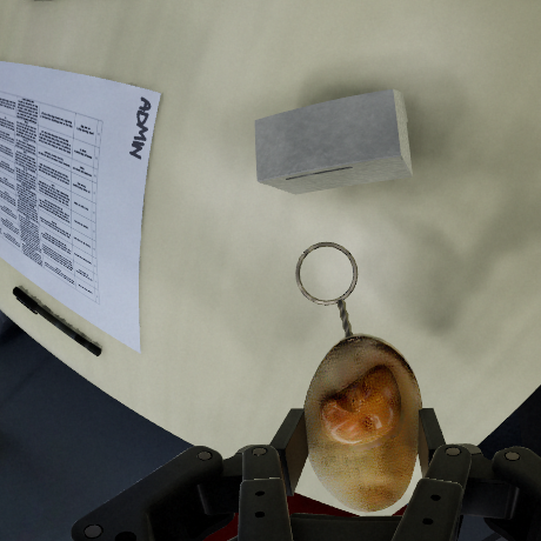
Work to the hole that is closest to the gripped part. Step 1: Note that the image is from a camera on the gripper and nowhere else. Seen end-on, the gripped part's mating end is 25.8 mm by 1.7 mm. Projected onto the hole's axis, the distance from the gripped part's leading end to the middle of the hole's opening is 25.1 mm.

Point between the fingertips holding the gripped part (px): [362, 426]
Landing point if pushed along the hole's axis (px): [318, 182]
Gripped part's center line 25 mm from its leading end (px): [329, 303]

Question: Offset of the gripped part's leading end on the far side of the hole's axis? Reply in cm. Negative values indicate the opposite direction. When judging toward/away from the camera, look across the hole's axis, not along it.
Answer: 1.48

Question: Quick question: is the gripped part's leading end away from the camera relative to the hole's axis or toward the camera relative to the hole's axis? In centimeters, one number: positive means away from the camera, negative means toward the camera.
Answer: 1.48
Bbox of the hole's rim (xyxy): [284, 166, 353, 179]
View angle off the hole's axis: 75.3 degrees

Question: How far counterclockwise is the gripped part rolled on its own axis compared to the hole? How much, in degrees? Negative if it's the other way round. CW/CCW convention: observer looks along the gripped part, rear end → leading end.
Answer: -11.3

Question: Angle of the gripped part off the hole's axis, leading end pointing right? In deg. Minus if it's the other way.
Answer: 0.6
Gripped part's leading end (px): [323, 242]
